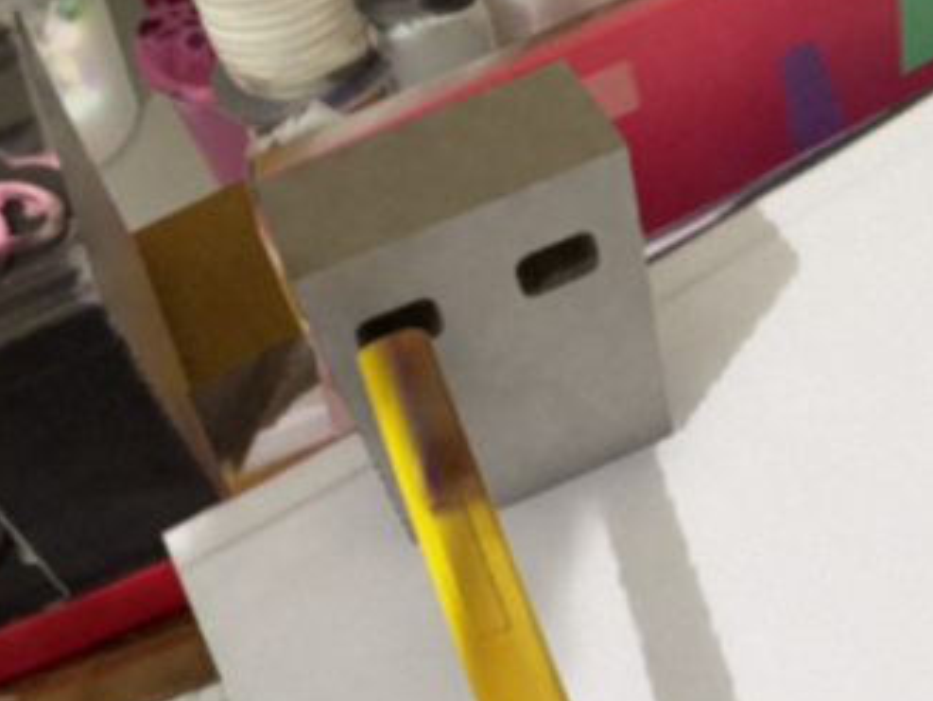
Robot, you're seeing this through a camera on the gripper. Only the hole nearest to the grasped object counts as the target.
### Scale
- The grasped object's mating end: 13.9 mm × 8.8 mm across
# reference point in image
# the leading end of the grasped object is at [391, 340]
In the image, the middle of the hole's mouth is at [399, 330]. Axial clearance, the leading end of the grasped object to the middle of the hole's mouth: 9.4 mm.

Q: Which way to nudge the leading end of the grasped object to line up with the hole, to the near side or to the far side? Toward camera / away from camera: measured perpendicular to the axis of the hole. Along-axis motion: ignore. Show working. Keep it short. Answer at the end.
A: Leading end at [391, 340], hole at [399, 330]
Gap along the axis ≈ 9.4 mm
Pushed straight in, it lands at [377, 307]
Its miss has a component of 30.0 px to the near side
Scale that way ≈ 3.59 px/mm
Offset = 30.0 / 3.59 = 8.4 mm
Answer: far side
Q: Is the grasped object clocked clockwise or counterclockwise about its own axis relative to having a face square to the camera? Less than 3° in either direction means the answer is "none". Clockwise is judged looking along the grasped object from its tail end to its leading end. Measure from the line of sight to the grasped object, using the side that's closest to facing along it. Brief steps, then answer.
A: Across its leading end, its midline runs from [359, 353] to [423, 327]
Square to the camera, that would run from [358, 352] to [424, 329]
So it's rolled about 7° counterclockwise
Answer: counterclockwise
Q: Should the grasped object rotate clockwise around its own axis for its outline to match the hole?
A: yes
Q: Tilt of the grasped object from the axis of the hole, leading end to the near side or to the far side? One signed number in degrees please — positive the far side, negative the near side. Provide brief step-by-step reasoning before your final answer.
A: If it were straight, the grasped object would be seen about 47° from end-on
It's seen about 62° from end-on
Its tail end leans 62 - 47 = 15° to the far side, so its leading end points to the near side
Answer: -15
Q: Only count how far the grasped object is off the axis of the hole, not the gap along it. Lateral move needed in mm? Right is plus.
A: 2.3 mm
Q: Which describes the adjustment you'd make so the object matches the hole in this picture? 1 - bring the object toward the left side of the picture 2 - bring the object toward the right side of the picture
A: 2
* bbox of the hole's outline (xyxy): [350, 293, 447, 366]
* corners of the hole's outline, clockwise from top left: [350, 327], [433, 293], [447, 333], [367, 366]
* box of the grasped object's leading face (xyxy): [357, 322, 425, 358]
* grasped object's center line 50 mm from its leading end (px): [480, 586]
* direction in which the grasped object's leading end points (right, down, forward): [-0.31, -0.72, 0.62]
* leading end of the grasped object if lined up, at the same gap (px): [414, 363]
